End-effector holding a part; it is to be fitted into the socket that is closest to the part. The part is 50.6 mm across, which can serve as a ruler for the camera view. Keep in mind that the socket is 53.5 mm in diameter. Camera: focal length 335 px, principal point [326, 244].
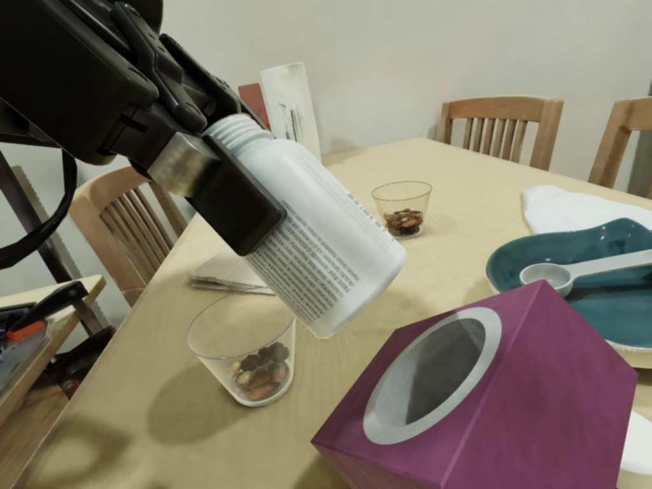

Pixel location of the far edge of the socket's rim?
[409, 350]
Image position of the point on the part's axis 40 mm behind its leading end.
[297, 227]
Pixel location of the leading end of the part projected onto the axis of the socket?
[363, 302]
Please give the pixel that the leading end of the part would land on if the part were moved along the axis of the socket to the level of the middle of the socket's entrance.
[423, 359]
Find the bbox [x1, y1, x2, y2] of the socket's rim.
[375, 318, 485, 427]
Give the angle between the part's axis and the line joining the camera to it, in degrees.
81.4 deg
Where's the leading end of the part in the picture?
[364, 297]
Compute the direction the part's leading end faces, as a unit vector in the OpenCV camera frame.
[0.70, 0.72, -0.04]
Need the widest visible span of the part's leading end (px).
121 px
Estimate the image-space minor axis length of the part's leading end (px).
19 px
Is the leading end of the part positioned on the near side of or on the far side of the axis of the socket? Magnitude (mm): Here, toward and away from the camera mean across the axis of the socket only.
Far side, 8.0 mm
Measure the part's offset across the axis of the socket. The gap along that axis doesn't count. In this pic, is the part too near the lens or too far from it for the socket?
Too far
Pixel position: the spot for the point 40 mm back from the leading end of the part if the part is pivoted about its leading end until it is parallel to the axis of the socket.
[298, 227]
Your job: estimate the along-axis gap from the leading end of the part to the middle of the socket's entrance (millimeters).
34.4 mm
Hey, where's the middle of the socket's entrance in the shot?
[426, 368]
